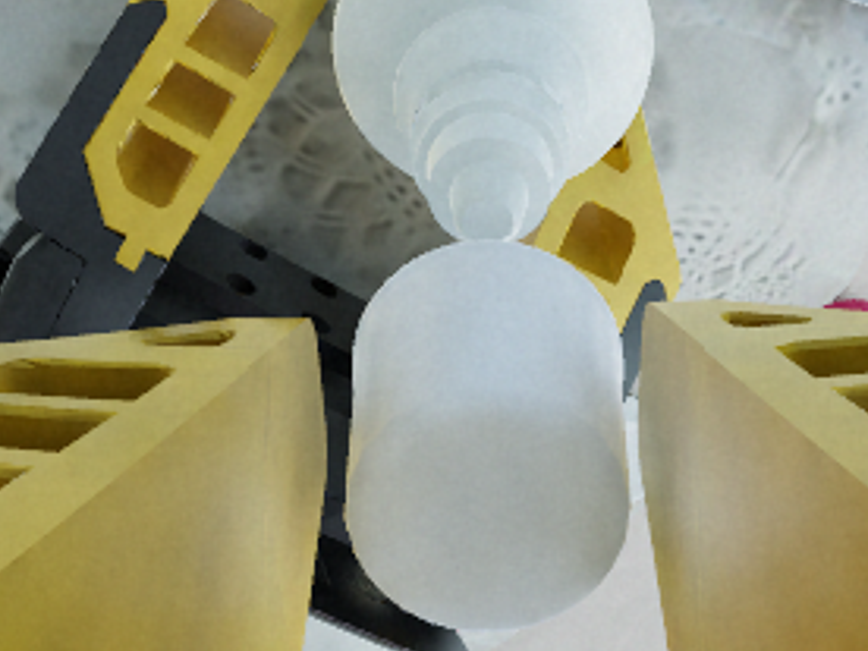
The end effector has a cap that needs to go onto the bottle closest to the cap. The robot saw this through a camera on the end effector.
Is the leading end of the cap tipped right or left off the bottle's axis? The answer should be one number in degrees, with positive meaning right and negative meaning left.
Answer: 0
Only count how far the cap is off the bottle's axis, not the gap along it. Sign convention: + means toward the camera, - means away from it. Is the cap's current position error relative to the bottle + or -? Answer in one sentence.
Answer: The error is -.
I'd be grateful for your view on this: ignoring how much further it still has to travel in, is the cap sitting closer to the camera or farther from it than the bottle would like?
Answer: farther
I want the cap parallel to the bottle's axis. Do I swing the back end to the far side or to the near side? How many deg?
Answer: far side, 13 degrees
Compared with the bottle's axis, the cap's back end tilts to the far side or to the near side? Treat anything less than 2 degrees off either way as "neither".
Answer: near side
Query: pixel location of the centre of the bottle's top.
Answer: (488, 222)
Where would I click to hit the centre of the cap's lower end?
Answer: (487, 365)
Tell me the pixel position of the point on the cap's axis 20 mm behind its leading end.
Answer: (487, 461)
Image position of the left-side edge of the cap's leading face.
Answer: (353, 363)
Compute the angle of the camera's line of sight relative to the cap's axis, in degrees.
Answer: 22 degrees
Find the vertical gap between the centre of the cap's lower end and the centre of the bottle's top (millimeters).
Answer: 14.3 mm
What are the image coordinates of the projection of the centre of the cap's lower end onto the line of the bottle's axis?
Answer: (488, 297)
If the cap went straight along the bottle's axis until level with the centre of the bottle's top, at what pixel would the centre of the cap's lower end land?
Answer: (487, 286)
